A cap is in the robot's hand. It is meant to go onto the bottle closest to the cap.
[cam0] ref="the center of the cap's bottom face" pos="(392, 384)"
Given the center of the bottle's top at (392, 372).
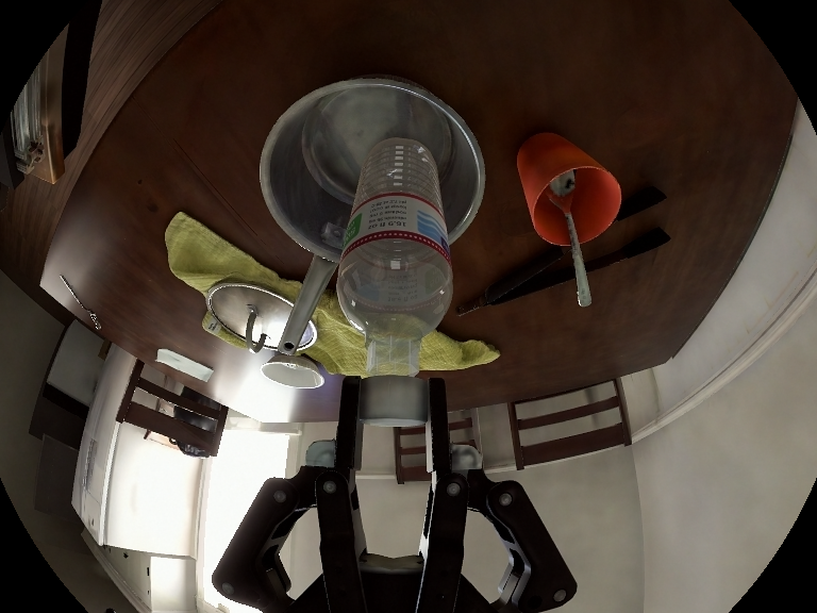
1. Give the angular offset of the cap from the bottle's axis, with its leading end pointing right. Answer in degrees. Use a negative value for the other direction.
0

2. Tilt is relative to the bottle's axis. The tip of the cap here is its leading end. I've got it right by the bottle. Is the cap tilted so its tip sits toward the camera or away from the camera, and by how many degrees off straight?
Tip toward the camera, 6°

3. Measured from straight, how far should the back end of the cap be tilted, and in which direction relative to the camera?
6°, toward the camera

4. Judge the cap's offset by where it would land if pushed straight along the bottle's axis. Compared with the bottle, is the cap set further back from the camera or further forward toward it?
Further forward

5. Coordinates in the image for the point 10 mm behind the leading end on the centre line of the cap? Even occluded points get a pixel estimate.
(392, 407)

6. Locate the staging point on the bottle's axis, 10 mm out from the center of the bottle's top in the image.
(392, 392)

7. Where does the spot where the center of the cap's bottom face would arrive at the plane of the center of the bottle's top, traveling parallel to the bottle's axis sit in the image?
(393, 364)

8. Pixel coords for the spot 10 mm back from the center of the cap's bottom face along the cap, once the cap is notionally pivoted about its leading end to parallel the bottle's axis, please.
(392, 406)
